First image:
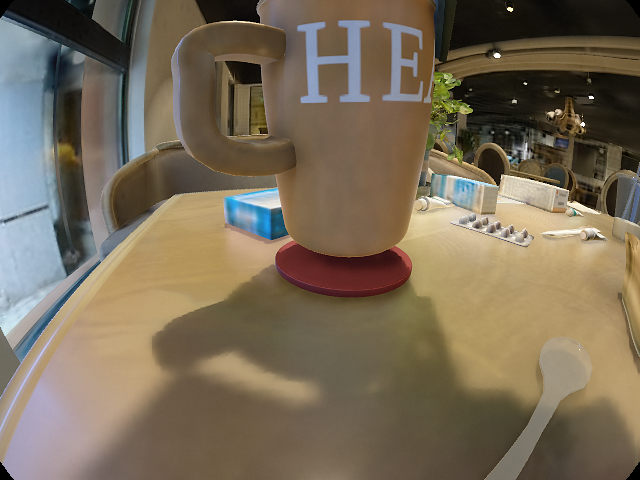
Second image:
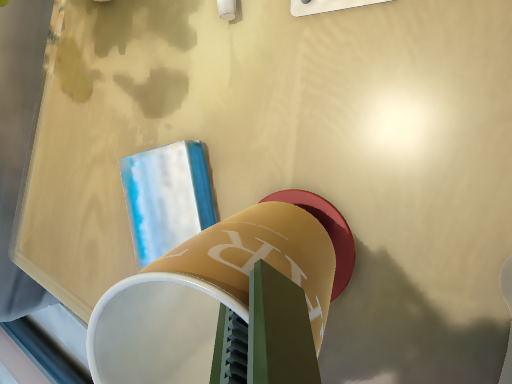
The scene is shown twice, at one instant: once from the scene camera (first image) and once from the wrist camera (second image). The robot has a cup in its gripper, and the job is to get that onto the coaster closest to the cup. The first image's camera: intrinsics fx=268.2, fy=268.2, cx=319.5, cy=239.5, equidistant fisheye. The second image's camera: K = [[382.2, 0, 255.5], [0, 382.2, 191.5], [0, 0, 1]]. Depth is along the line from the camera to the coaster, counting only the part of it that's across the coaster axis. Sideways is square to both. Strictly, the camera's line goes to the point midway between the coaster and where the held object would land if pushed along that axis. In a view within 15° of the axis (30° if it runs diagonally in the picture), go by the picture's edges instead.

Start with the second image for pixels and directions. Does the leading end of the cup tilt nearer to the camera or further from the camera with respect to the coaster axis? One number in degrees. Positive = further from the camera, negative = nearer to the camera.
2
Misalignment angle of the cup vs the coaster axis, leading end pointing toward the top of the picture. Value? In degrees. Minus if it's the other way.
12
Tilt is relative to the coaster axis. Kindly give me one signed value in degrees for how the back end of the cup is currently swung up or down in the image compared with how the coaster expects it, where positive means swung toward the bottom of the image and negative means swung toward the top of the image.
+12°
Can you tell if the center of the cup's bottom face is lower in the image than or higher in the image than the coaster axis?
Higher
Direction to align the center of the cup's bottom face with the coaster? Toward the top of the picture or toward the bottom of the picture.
Down
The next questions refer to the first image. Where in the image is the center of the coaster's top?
(344, 254)
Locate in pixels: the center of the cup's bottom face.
(346, 223)
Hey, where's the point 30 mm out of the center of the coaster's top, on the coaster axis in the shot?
(346, 209)
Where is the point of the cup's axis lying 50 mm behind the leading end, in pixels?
(347, 143)
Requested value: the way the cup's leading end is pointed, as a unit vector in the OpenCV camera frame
[0.02, 0.85, 0.53]
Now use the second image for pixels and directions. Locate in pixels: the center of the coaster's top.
(292, 250)
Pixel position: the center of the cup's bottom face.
(279, 254)
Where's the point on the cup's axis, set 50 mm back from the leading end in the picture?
(253, 288)
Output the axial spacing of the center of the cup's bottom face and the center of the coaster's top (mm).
20.2 mm
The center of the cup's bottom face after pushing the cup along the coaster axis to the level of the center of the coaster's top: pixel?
(291, 248)
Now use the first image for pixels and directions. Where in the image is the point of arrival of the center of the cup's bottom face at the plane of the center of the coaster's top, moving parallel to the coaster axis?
(344, 253)
